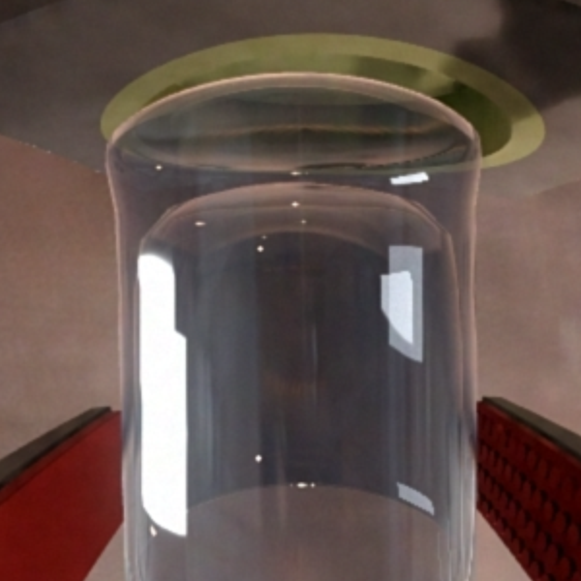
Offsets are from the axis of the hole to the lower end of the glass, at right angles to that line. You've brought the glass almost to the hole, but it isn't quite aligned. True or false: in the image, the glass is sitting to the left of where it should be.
True
